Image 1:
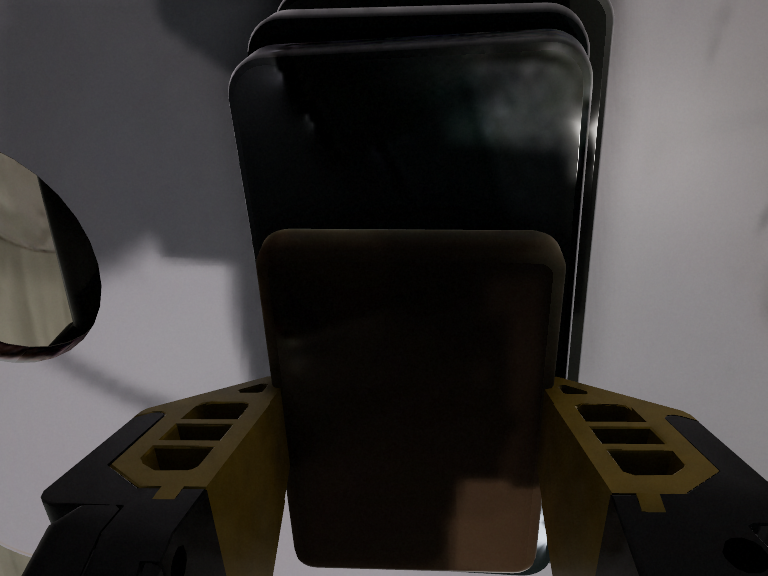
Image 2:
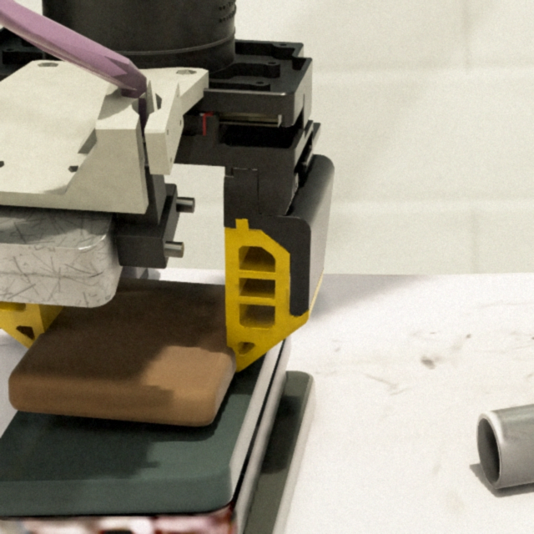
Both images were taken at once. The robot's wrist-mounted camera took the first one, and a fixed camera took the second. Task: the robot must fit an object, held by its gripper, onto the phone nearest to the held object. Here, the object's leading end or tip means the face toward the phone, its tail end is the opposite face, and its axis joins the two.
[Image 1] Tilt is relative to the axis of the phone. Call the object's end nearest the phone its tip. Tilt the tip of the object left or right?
Right
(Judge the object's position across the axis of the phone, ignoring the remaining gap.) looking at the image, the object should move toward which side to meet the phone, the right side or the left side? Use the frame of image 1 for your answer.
the left side
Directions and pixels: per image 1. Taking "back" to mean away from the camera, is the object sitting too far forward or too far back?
too far back
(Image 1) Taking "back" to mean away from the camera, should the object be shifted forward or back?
forward
